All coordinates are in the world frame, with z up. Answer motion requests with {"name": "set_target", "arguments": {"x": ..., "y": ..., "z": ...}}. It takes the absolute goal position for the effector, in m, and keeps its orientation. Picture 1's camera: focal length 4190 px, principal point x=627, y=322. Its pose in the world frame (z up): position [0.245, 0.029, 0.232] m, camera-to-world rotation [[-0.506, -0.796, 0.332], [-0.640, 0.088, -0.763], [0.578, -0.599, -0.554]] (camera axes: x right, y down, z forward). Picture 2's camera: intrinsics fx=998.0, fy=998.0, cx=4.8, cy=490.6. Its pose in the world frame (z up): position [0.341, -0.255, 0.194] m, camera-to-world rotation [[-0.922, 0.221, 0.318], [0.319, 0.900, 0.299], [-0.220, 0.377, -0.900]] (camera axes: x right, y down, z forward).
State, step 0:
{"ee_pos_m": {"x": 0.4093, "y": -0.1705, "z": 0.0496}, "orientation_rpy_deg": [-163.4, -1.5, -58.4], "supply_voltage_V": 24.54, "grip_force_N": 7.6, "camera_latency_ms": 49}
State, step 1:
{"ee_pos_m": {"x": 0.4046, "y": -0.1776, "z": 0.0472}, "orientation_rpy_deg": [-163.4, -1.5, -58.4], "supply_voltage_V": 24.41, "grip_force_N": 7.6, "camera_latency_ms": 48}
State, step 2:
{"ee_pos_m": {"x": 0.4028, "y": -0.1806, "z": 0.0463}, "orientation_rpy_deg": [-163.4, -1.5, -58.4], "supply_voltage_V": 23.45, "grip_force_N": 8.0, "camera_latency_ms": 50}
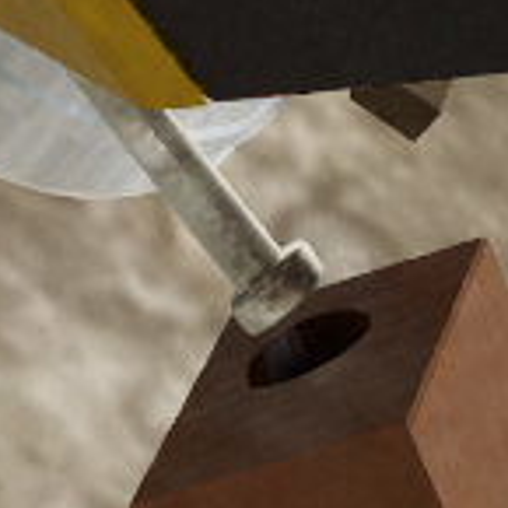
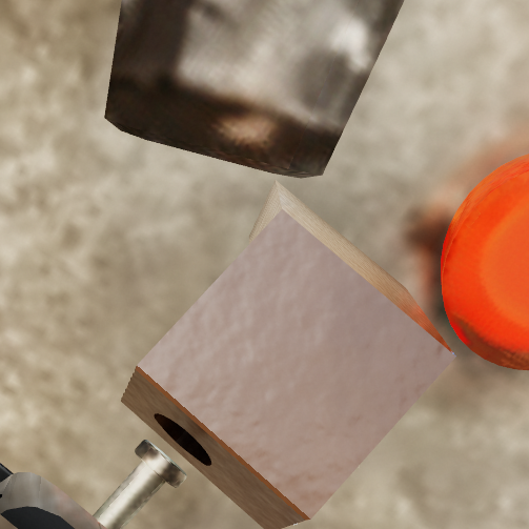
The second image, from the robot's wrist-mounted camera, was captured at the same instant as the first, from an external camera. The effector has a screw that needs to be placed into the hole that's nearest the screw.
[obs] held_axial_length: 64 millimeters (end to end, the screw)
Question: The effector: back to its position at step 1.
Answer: {"name": "set_target", "arguments": {"x": 0.4046, "y": -0.1776, "z": 0.0472}}
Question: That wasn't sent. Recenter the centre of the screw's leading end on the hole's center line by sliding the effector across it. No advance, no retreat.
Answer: {"name": "set_target", "arguments": {"x": 0.4028, "y": -0.1806, "z": 0.0462}}
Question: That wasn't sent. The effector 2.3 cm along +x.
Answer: {"name": "set_target", "arguments": {"x": 0.4258, "y": -0.1806, "z": 0.0463}}
